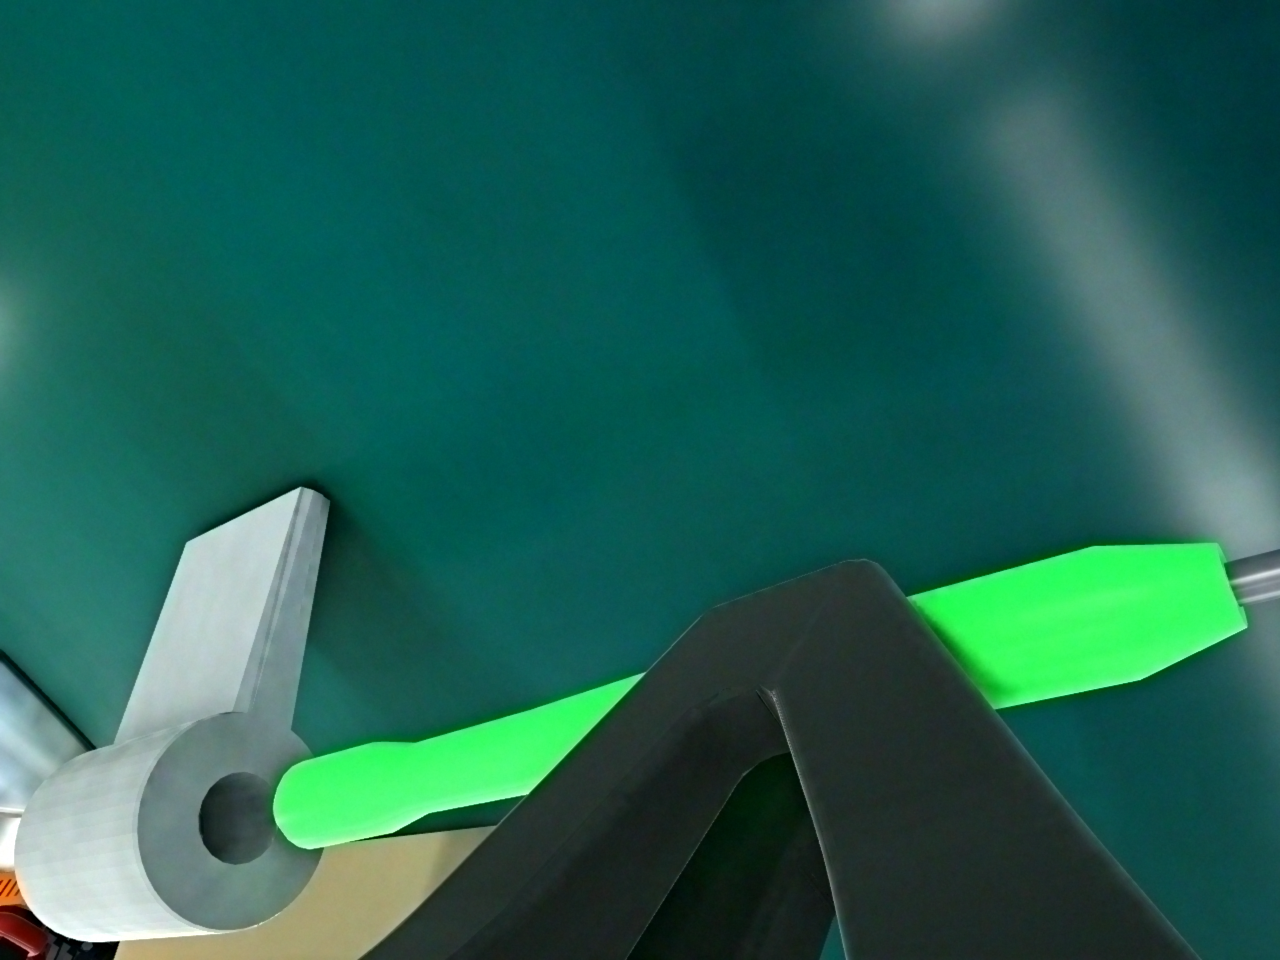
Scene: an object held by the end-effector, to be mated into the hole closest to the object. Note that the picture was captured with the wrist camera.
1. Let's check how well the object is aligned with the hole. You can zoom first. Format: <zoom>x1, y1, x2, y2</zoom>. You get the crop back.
<zoom>140, 540, 560, 960</zoom>
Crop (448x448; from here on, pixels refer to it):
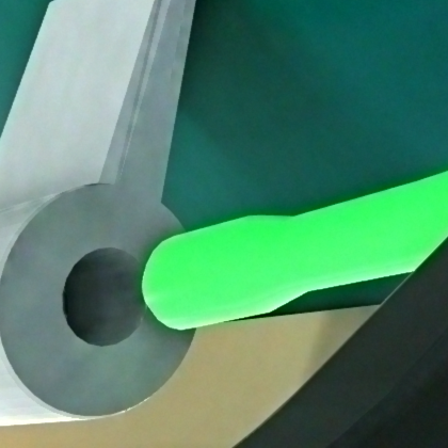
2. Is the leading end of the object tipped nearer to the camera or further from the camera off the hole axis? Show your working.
If it were straight, the object would be seen about 33° from end-on
It's seen about 38° from end-on
Its tail end leans 38 - 33 = 5° further from the camera, so its leading end points nearer to the camera
=> Nearer
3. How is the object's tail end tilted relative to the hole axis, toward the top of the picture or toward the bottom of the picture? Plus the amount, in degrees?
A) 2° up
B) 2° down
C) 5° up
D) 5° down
A
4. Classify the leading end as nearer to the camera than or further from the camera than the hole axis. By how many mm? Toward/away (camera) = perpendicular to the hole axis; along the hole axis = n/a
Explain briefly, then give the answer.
Leading end at (165, 285), hole at (107, 296)
Gap along the axis ≈ 9.3 mm
Pushed straight in, it lands at (111, 295)
Its miss has a component of 4.5 px further from the camera
Scale that way ≈ 9.28 px/mm
Offset = 4.5 / 9.28 = 0.5 mm
=> 0.5 mm further
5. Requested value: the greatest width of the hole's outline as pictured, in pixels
100
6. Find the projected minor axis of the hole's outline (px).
86
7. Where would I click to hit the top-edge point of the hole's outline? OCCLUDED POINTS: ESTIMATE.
(103, 247)
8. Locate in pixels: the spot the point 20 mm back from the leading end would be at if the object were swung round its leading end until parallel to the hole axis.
(300, 260)
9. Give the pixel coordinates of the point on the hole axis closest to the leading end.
(160, 286)
